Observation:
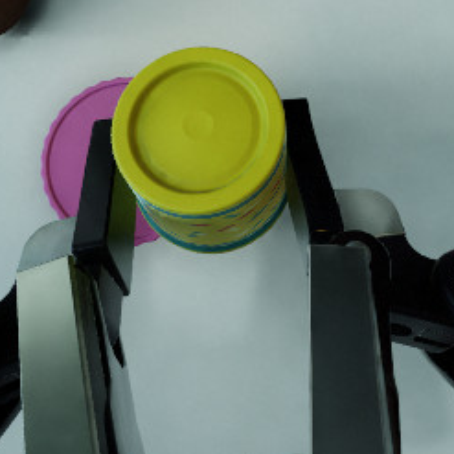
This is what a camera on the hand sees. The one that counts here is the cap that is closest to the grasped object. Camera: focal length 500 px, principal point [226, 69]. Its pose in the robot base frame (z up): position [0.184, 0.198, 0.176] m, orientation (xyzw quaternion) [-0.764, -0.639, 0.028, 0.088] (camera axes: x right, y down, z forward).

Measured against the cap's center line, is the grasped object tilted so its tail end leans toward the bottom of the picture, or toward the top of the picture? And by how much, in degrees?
14° up
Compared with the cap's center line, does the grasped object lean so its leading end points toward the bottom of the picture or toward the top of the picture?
Down
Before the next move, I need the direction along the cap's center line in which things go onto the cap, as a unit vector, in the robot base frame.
[0.00, 0.00, -1.00]
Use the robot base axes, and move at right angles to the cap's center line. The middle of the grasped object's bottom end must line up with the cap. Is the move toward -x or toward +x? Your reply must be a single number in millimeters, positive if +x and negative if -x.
-8
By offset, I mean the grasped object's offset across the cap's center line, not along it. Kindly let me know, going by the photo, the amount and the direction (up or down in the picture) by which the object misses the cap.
Down, 3 mm
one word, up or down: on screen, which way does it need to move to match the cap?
up
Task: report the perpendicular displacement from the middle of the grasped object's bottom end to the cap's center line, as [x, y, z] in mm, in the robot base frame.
[-8.2, -25.8, 0.0]
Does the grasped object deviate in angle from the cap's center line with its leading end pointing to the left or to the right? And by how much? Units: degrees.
7° right
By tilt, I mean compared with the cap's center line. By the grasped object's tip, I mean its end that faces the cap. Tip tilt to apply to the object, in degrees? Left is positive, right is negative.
+7°
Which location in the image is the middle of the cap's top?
[127, 159]
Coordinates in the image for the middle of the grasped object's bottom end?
[214, 171]
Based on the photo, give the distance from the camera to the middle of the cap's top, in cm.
16.3 cm
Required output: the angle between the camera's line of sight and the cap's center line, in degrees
7
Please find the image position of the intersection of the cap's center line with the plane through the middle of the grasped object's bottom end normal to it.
[123, 159]
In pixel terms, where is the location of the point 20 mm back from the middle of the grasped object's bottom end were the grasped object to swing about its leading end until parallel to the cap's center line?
[217, 173]
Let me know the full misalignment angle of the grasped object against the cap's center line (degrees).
15
